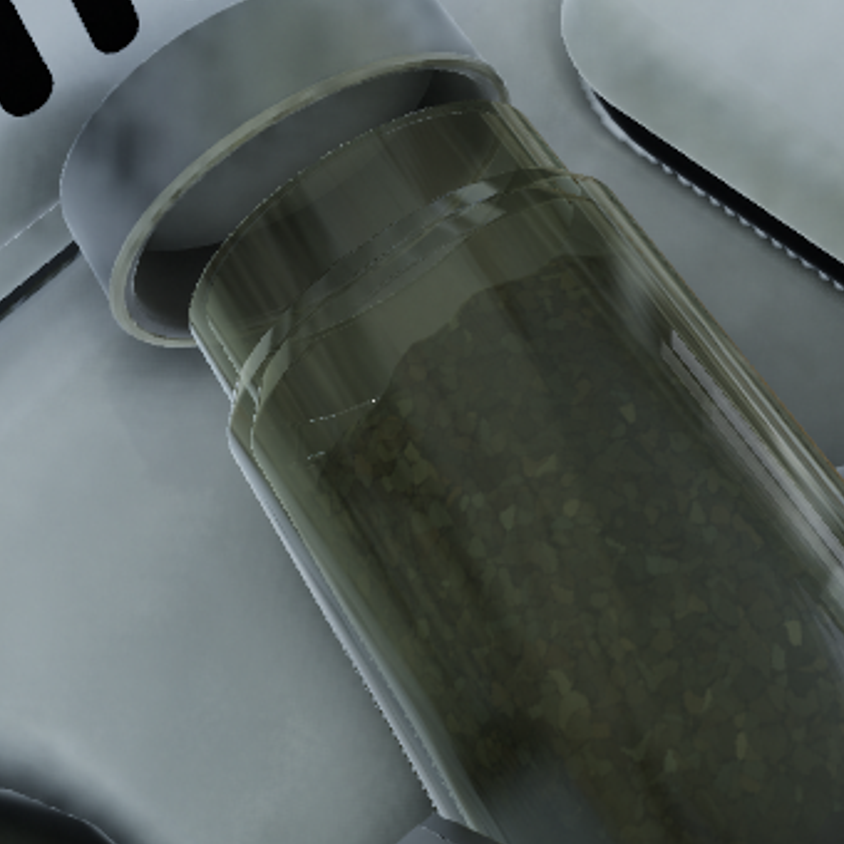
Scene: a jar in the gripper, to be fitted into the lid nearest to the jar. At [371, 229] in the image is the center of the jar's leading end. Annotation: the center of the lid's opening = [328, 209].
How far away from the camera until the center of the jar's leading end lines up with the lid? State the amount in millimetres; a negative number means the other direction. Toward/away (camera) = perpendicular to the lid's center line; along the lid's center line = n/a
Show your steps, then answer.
Leading end at [371, 229], lid at [328, 209]
Gap along the axis ≈ 4.1 mm
Pushed straight in, it lands at [352, 200]
Its miss has a component of 6.1 px away from the camera
Scale that way ≈ 4.0 px/mm
Offset = 6.1 / 4.0 = 1.5 mm
Answer: -1.5
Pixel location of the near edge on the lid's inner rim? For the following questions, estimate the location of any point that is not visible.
[271, 128]
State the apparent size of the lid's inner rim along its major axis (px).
412 px
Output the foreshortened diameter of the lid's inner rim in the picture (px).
169 px
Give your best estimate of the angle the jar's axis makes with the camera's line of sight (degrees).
66 deg
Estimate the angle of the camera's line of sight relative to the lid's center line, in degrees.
65 deg
